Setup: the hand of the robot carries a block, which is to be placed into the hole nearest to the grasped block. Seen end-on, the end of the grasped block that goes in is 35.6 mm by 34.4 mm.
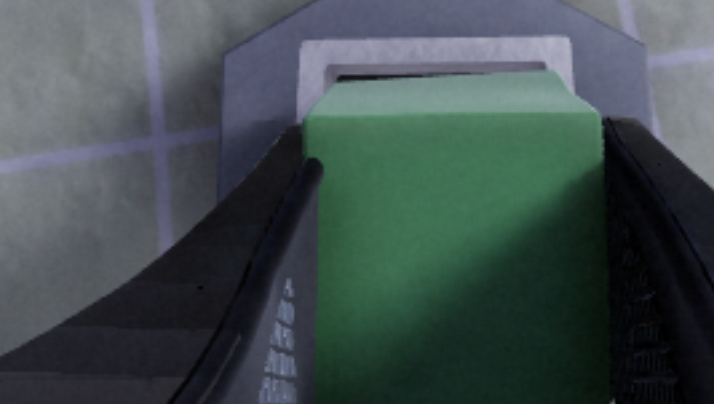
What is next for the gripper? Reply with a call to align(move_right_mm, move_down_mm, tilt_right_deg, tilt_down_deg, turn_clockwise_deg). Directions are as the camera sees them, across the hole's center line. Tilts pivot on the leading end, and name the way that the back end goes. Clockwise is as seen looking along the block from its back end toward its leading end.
align(-1.7, -1.4, 1, -12, 2)
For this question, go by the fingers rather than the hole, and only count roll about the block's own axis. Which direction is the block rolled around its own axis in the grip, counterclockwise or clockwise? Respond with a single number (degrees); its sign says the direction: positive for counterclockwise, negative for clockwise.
2.1
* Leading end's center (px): [449, 188]
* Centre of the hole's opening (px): [437, 177]
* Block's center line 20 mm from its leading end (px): [453, 227]
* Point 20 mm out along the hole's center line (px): [440, 181]
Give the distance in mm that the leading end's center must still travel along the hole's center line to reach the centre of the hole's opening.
Unclear when looking along the axis: probably 2 to 18 mm. A side view would help.
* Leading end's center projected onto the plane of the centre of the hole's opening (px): [448, 186]
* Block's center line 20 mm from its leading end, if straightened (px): [454, 194]
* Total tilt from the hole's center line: 11.7°
